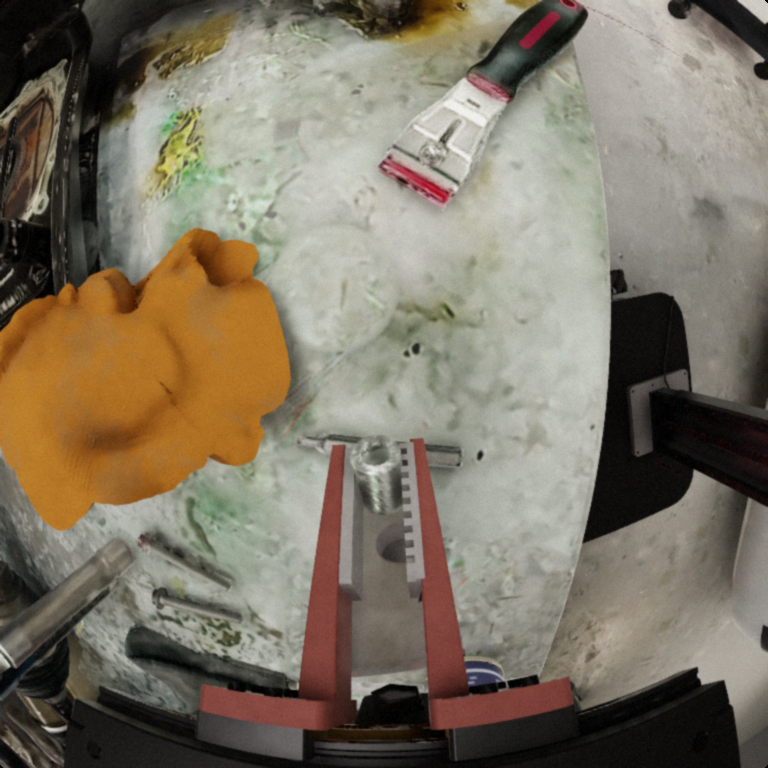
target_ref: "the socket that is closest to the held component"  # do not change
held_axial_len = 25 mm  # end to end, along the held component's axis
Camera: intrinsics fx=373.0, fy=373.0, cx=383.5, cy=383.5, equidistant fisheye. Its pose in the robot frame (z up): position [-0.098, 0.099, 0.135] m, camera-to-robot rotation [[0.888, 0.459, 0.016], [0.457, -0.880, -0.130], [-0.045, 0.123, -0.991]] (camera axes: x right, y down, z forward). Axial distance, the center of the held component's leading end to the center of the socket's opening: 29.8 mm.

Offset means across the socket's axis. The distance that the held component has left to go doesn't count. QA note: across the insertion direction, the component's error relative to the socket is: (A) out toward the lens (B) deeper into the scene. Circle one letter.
B

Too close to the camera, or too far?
Too far.

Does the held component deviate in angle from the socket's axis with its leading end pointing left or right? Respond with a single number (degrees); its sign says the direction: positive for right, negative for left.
0

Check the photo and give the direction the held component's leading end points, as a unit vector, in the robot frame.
[0.43, -0.67, -0.60]

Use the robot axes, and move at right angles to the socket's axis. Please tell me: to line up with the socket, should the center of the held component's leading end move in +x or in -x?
+x

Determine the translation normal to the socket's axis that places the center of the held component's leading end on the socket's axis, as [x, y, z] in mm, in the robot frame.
[2.3, 0.5, 1.4]

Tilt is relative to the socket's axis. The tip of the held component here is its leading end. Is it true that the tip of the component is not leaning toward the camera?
Yes

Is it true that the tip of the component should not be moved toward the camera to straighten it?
No

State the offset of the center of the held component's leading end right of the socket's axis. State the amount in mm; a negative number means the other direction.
-2

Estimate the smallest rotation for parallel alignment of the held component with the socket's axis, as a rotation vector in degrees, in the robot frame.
[-4, -3, 1]

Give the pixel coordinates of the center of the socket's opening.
[399, 543]

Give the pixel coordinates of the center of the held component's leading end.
[384, 498]

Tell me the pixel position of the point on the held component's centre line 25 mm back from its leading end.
[375, 454]

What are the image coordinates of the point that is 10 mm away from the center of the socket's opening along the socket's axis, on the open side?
[397, 531]

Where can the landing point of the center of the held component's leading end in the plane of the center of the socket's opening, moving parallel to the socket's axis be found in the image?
[393, 539]

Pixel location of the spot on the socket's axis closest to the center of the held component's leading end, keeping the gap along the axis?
[391, 502]
